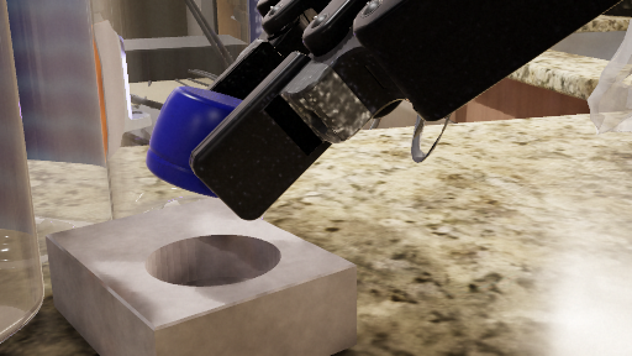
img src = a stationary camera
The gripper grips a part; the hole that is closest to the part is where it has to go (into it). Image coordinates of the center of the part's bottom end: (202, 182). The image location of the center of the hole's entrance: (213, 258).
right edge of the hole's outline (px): (280, 253)
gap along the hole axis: 21.8 mm
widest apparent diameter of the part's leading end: 117 px
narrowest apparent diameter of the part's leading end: 26 px
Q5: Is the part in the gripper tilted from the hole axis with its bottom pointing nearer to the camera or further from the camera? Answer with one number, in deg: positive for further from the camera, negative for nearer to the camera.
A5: -3
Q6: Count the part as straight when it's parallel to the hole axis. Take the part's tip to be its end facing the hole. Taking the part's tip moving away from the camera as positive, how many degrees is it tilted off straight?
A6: -3°
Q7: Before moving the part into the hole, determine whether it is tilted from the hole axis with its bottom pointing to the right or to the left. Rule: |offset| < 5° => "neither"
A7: left
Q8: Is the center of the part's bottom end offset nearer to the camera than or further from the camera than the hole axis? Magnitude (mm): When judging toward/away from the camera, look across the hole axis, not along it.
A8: nearer, 0.7 mm
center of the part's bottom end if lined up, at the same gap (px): (208, 180)
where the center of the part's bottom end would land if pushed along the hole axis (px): (207, 259)
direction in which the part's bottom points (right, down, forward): [-0.28, 0.94, 0.18]
